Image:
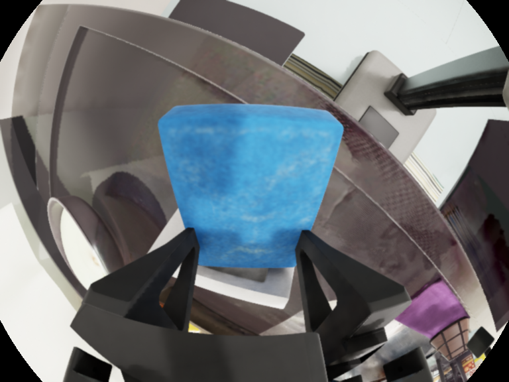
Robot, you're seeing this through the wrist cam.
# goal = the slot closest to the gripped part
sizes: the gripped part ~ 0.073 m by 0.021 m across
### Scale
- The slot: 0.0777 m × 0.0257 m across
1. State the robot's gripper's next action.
Twist the gripped part 15.1 deg clockwise, as seen from its back end. Shift the gripped part 2.04 cm to the left and 0.69 cm further from the camera. Then slide it straight in.
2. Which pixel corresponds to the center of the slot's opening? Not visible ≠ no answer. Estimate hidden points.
(220, 257)
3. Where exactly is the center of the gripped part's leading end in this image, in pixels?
(247, 256)
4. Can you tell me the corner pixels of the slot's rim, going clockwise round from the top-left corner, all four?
(186, 233), (271, 255), (264, 283), (172, 256)
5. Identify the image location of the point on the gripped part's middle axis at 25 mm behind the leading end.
(247, 237)
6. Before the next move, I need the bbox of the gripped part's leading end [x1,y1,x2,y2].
[198, 243, 295, 268]
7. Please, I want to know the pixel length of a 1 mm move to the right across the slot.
1.2
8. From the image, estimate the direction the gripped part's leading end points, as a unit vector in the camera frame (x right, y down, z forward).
[-0.04, 0.76, 0.65]
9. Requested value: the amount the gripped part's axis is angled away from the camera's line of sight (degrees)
30.5
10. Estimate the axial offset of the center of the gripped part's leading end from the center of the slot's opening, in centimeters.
0.75
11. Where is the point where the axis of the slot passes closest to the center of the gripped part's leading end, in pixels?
(219, 252)
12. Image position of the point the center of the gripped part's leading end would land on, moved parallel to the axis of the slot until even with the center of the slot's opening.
(247, 261)
